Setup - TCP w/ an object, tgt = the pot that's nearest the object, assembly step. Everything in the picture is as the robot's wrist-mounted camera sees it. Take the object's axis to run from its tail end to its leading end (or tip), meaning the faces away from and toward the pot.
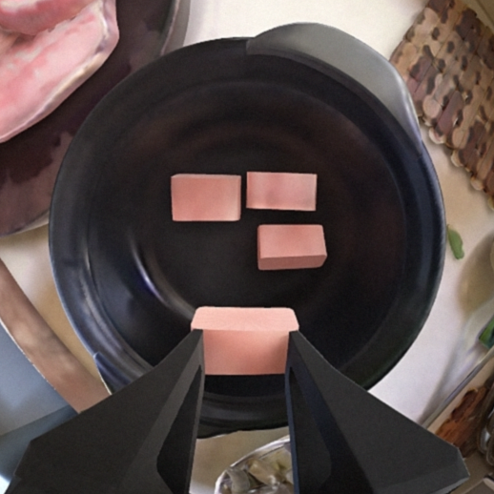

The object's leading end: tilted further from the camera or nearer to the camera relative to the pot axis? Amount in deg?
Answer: 1.1° further
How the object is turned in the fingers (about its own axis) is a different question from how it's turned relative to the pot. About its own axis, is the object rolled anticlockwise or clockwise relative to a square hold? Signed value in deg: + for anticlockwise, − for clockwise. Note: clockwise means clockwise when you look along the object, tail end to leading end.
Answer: 1.2
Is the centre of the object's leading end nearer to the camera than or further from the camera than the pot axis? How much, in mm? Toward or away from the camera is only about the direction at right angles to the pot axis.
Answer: 27 mm further
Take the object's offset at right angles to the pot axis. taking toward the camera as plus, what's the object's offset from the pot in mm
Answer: -27 mm
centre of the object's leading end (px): (245, 329)
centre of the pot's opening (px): (239, 266)
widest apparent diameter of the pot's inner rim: 378 px
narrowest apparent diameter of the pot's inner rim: 367 px
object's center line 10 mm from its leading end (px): (244, 341)
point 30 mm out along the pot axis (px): (236, 298)
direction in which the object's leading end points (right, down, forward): [0.03, -0.14, 0.99]
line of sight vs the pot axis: 18.1°
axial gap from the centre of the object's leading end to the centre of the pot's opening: 1 mm
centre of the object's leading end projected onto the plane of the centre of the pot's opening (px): (245, 328)
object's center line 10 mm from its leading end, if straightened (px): (244, 341)
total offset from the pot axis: 28 mm
